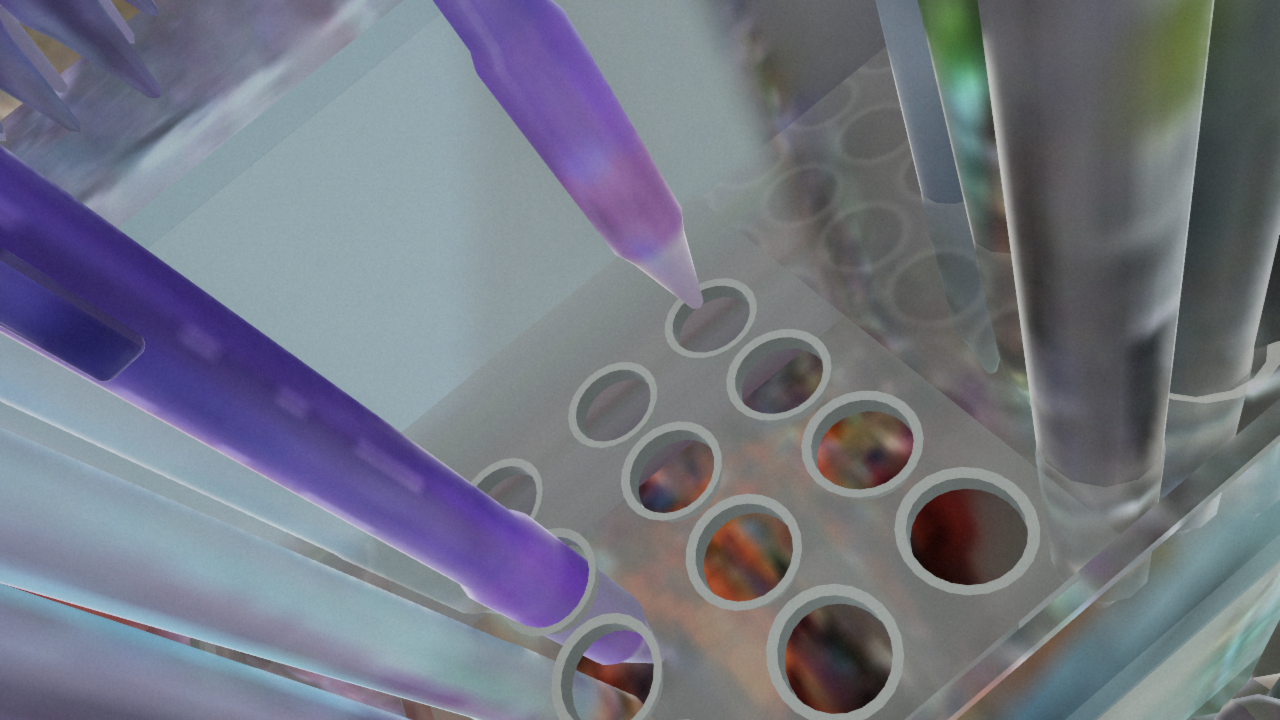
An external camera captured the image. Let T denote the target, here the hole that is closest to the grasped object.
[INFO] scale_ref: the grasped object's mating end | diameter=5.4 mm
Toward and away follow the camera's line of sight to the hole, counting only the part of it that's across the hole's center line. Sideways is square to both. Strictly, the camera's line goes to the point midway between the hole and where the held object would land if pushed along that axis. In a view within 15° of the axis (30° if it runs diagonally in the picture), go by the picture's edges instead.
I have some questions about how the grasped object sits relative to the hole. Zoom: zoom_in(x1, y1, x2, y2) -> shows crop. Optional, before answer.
zoom_in(530, 130, 820, 420)
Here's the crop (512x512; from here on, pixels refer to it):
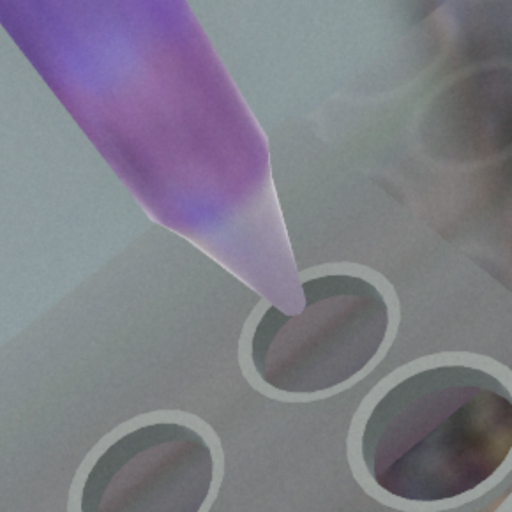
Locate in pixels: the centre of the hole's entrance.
(317, 330)
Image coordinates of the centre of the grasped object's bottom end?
(300, 314)
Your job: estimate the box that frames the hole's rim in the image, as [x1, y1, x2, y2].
[250, 272, 387, 390]
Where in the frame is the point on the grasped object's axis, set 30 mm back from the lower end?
(103, 23)
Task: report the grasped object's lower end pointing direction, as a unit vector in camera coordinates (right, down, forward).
[0.48, 0.60, 0.64]
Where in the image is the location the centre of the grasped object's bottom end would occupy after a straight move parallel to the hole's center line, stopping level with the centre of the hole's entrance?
(304, 322)
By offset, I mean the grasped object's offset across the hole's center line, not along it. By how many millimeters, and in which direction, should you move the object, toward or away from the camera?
1 mm toward the camera
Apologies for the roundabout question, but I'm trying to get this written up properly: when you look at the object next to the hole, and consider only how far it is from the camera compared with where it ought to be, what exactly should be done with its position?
Move it closer to the camera
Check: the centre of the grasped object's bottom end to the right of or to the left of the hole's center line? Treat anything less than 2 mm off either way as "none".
none
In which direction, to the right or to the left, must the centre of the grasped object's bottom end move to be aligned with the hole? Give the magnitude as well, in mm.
right, 1 mm
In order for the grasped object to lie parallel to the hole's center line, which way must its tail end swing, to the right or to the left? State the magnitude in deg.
right, 2 deg
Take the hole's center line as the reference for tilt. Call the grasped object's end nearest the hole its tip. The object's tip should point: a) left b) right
a
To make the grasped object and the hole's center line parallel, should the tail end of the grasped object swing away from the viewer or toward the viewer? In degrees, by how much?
toward, 6 deg
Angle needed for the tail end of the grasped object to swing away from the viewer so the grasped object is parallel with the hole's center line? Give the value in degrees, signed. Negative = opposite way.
-6
